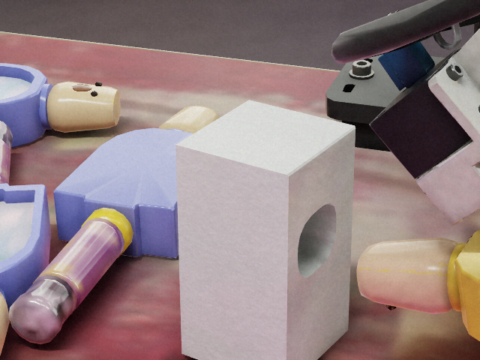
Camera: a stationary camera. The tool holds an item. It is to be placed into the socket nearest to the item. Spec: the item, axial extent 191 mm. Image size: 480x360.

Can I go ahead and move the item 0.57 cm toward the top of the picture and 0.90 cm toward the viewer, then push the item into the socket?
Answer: No. Tilt the item's rear end 12.1° toward the bottom of the picture, pivoting on its leading end. Then make that move, and guide it straight in.
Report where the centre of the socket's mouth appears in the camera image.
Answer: (317, 240)
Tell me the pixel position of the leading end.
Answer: (365, 270)
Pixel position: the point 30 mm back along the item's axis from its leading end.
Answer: (443, 275)
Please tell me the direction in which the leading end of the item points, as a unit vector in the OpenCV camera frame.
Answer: [-0.87, -0.03, 0.49]
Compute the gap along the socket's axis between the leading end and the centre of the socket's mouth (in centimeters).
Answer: 1.77 cm
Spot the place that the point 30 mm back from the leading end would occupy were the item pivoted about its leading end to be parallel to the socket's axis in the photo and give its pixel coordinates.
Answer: (440, 293)
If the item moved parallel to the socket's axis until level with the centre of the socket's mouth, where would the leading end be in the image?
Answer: (322, 258)
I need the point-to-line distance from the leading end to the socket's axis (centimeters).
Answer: 1.07 cm
